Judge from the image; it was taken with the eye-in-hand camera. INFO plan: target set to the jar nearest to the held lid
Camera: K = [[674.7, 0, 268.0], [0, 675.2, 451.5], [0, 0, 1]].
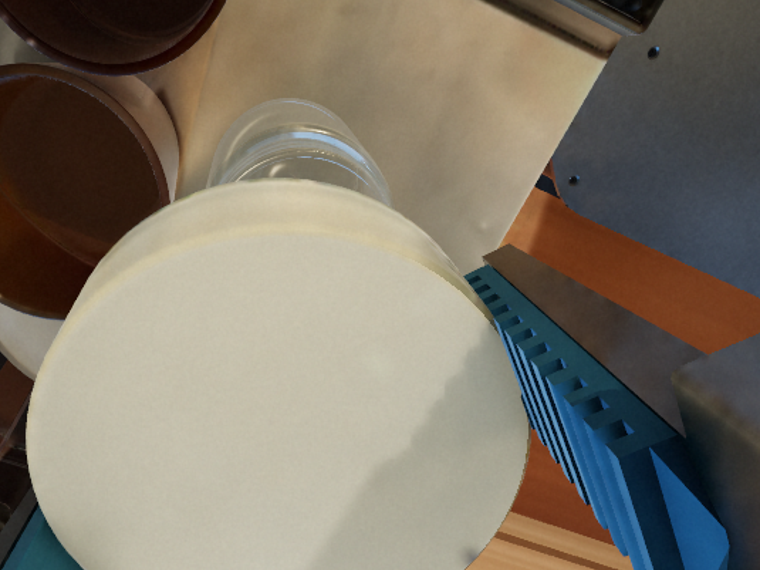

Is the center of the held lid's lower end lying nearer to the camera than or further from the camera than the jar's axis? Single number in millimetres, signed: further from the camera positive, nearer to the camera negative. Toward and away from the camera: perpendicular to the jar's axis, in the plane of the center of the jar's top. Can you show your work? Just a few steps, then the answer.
Leading end at (274, 395), jar at (301, 253)
Gap along the axis ≈ 106.8 mm
Pushed straight on, it lands at (263, 210)
Its miss has a component of 47.4 px nearer to the camera
Scale that way ≈ 3.55 px/mm
Offset = 47.4 / 3.55 = 13.4 mm
Answer: -13.4
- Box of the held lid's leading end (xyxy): [63, 177, 481, 550]
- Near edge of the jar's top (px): (288, 150)
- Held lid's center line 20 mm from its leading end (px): (280, 475)
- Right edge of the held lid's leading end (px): (483, 365)
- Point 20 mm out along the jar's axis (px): (305, 276)
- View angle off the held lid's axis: 29°
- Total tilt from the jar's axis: 1°
